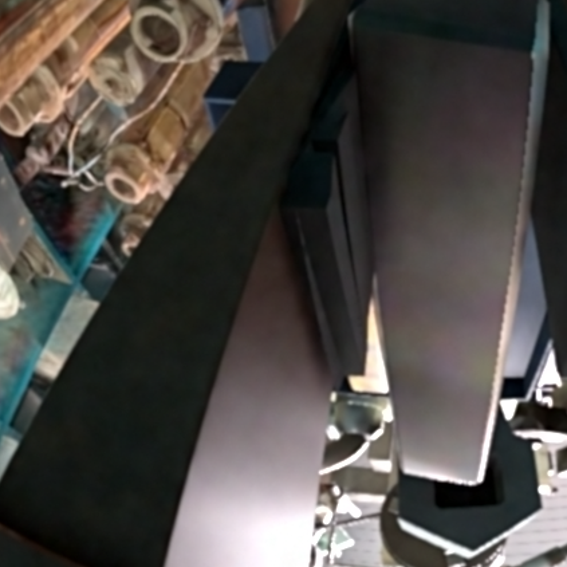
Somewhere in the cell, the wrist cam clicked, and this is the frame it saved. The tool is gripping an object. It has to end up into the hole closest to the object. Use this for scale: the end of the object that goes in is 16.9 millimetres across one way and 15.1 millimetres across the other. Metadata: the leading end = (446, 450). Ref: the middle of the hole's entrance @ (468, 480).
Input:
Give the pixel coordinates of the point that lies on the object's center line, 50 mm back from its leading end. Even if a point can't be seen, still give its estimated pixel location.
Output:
(453, 321)
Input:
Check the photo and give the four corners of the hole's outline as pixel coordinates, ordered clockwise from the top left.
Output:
(432, 455), (499, 451), (505, 504), (434, 509)
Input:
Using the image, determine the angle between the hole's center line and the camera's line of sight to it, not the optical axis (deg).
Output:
12 deg
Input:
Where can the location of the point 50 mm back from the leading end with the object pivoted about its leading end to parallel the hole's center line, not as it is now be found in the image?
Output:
(452, 359)
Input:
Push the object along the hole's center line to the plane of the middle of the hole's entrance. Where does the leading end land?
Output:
(444, 480)
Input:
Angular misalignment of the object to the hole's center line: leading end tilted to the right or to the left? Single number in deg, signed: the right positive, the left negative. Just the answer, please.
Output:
0
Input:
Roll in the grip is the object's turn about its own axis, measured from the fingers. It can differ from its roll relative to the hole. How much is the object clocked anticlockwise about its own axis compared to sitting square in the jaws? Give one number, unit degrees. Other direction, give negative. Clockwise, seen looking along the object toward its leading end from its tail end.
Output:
-11
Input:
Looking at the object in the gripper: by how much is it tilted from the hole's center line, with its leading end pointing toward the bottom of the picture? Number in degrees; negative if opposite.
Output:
7
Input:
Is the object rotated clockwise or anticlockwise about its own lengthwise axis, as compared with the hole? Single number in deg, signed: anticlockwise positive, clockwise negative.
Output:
-14
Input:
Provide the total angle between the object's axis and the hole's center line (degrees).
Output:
7 deg
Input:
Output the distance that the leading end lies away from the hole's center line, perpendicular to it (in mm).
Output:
6.3 mm
